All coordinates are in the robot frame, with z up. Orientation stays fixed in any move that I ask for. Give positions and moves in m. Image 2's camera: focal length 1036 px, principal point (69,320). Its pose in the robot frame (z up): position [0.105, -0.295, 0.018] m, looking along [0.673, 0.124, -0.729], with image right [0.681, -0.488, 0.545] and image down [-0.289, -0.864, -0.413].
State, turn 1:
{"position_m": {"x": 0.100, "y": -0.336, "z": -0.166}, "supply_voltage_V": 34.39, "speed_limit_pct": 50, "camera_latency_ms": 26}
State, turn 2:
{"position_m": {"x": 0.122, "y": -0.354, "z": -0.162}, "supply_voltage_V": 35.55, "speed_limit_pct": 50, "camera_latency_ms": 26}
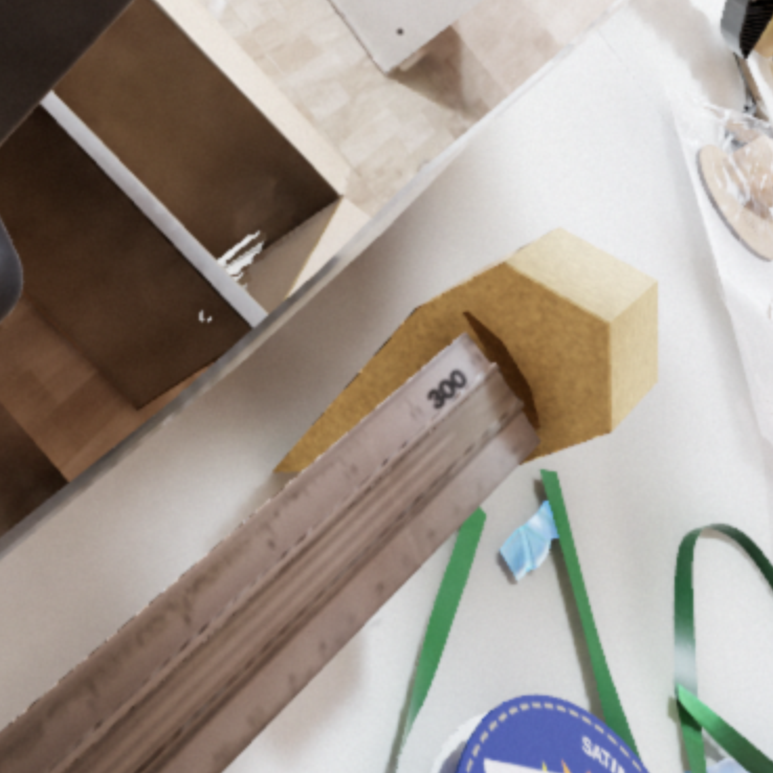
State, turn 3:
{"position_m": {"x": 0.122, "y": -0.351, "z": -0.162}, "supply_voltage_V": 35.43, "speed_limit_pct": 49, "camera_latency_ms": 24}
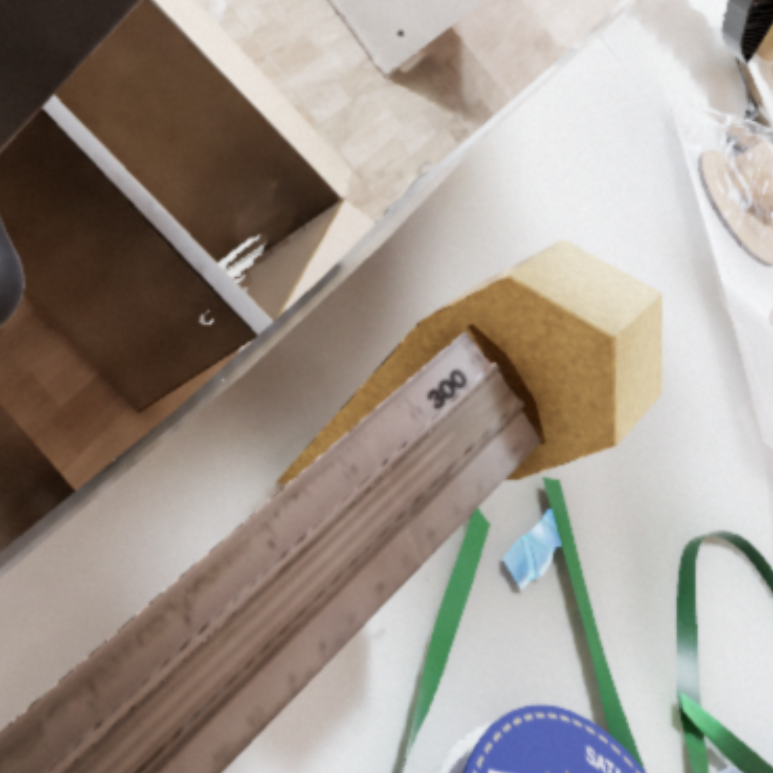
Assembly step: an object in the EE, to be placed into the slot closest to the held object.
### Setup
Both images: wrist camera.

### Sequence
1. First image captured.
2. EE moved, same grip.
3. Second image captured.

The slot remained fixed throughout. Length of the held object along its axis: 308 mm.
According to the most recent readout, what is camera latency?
24 ms
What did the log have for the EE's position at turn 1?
{"x": 0.100, "y": -0.336, "z": -0.166}
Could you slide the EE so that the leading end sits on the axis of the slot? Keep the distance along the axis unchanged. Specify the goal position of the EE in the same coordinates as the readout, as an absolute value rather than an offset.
{"x": 0.122, "y": -0.351, "z": -0.162}
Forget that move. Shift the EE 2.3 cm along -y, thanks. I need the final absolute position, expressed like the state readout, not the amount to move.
{"x": 0.122, "y": -0.374, "z": -0.162}
